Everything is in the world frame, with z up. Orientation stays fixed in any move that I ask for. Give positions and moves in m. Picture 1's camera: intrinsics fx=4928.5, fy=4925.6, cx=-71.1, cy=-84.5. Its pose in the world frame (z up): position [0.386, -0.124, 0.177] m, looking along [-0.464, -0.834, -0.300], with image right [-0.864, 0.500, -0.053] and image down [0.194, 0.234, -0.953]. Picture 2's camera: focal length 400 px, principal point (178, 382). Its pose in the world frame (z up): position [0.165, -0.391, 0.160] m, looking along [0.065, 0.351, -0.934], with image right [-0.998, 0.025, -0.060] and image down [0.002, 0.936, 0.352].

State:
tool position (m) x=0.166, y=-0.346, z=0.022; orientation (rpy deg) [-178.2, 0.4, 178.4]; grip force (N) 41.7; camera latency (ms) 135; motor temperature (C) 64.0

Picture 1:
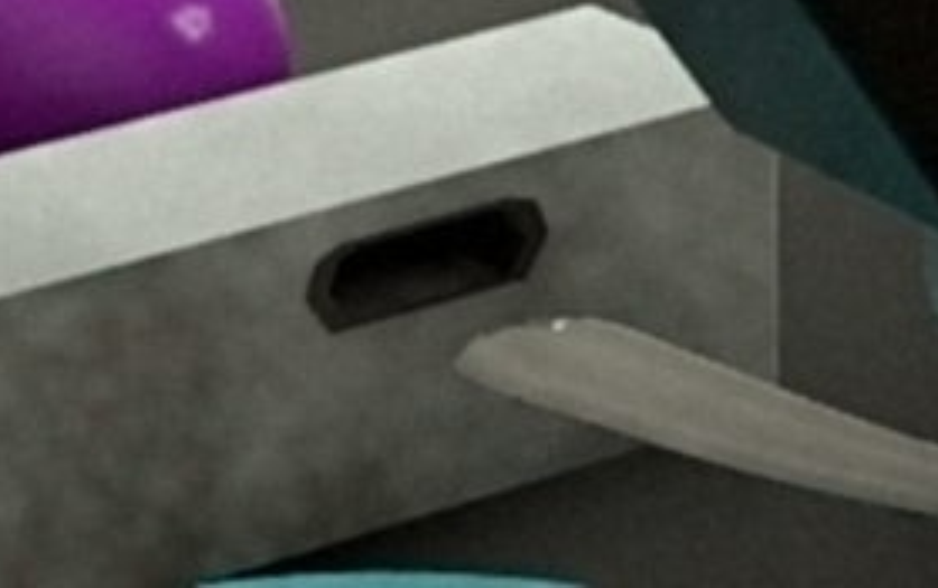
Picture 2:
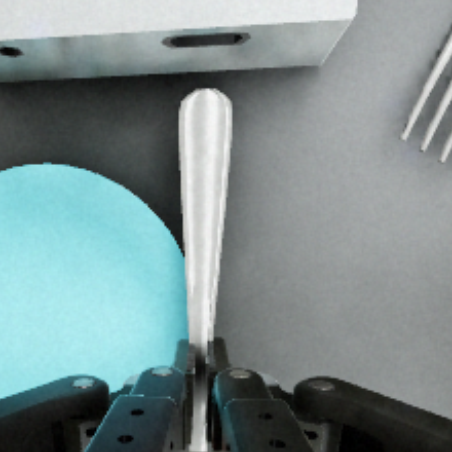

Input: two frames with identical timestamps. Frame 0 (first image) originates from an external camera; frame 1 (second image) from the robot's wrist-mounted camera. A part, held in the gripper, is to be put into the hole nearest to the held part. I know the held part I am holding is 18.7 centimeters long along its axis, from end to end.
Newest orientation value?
[-178.2, 0.4, 178.4]
